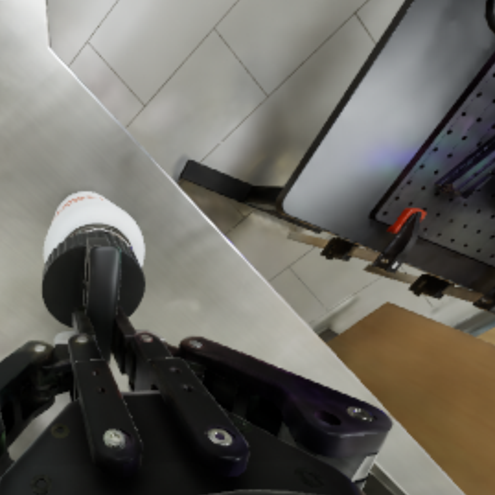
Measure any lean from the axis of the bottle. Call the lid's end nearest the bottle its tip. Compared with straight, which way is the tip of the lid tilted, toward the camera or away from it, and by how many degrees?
Toward the camera, 10°

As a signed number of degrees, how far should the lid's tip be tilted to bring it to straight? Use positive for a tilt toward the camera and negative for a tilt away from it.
-10°

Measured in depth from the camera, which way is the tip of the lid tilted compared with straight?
Toward the camera

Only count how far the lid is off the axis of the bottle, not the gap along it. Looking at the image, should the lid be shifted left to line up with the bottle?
No
